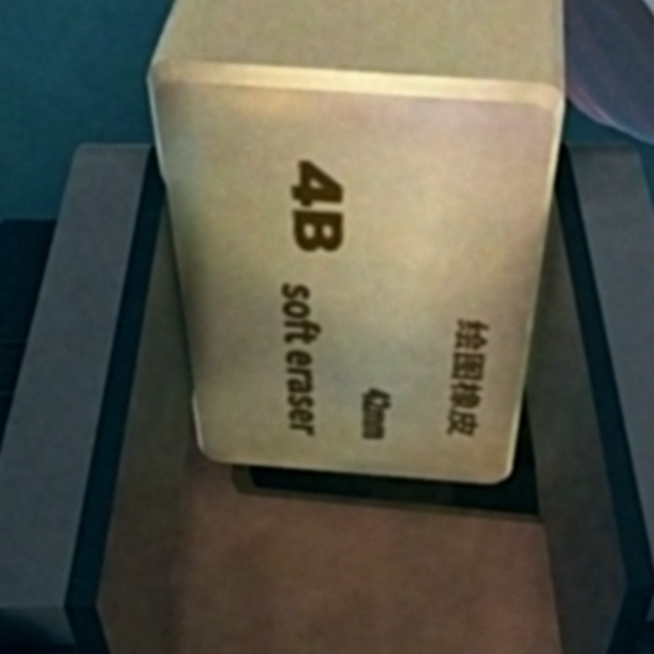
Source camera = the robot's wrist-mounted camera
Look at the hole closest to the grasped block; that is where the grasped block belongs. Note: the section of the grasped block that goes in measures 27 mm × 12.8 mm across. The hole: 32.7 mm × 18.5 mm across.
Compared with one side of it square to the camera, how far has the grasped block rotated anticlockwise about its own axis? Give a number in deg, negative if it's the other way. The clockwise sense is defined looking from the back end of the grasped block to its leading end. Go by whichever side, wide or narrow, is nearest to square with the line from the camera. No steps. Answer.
-7
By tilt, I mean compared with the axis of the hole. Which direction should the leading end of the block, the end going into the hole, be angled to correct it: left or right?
left
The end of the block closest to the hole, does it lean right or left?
It leans right.
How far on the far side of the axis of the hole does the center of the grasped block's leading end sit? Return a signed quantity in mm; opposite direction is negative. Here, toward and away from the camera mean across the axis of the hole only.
-5.7
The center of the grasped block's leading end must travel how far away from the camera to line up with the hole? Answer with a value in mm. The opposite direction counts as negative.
+5.7
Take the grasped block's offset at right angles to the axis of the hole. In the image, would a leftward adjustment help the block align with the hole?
No
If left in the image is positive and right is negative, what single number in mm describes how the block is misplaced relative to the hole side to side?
+5.8 mm
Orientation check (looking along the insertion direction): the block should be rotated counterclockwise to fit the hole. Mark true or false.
True
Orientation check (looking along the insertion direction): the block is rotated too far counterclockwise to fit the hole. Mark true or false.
False
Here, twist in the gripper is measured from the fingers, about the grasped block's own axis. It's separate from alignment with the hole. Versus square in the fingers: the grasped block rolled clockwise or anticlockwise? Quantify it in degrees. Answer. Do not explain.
Clockwise, 7 degrees
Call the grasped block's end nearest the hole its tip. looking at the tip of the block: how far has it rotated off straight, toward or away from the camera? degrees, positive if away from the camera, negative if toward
+4°
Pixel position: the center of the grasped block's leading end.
[363, 420]
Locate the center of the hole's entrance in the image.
[428, 421]
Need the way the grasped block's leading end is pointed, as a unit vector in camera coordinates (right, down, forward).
[-0.04, 0.73, 0.68]
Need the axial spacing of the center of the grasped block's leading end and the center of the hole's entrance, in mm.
4.4 mm
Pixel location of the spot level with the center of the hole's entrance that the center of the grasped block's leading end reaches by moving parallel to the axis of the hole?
[354, 449]
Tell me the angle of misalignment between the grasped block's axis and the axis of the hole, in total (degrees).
11 degrees
